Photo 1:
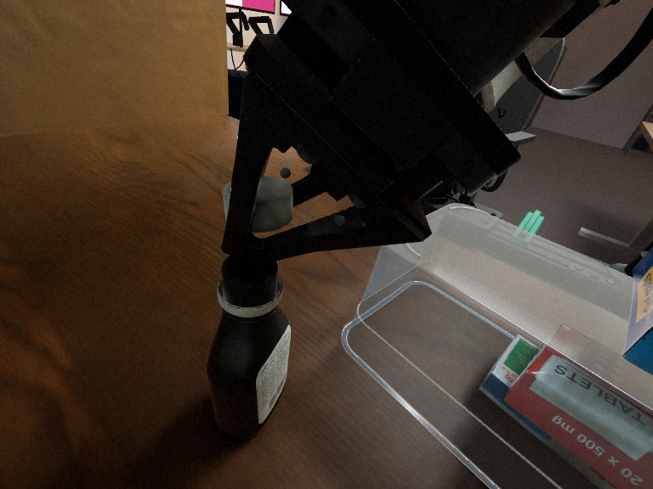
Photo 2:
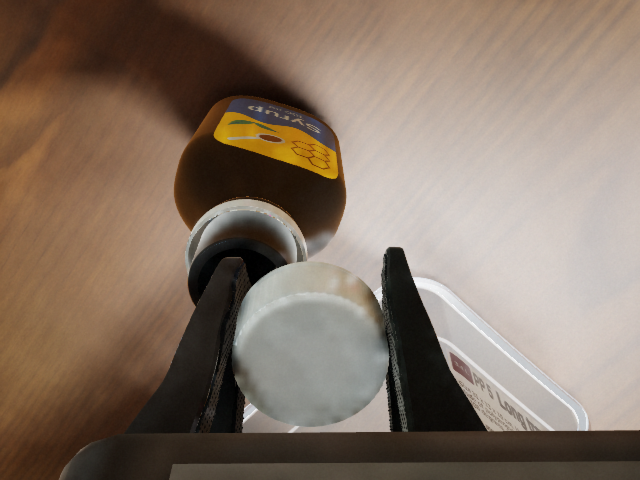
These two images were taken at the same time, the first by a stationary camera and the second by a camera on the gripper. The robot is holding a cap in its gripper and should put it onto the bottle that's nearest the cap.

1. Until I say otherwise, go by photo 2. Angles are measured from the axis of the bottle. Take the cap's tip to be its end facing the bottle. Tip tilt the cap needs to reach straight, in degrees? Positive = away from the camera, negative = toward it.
-4°
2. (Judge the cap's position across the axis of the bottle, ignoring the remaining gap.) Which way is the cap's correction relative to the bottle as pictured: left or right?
Left
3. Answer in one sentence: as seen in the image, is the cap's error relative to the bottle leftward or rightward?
Its error is rightward.
